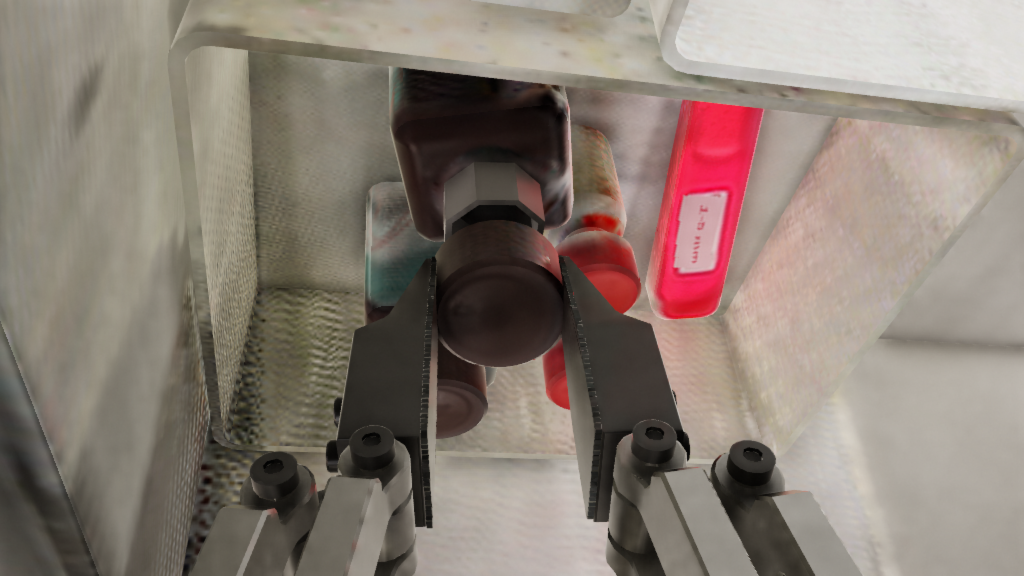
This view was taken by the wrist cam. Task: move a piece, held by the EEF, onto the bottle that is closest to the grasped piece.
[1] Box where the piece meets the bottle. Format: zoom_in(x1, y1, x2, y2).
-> zoom_in(360, 140, 620, 400)
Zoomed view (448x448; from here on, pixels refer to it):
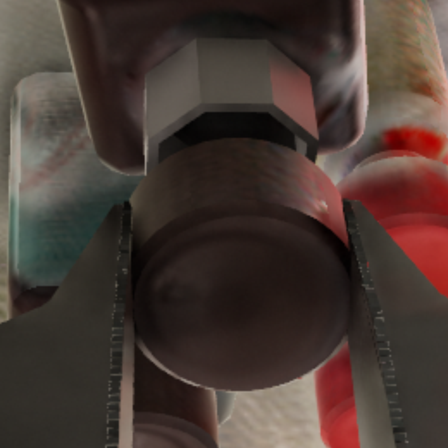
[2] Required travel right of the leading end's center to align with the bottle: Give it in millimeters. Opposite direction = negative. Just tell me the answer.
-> 0.3
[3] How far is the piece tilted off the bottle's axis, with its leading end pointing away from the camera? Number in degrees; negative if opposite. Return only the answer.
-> 14
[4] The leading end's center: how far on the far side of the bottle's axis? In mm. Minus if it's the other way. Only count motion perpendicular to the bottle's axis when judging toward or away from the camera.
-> 2.2
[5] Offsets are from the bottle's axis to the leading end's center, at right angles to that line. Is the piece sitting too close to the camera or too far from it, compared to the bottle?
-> Too far
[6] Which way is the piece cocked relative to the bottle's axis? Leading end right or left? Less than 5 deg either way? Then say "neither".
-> neither
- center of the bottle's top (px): (231, 165)
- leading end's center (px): (235, 231)
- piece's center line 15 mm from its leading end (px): (240, 307)
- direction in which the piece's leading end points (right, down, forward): [-0.06, -0.58, 0.81]
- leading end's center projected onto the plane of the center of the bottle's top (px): (230, 178)
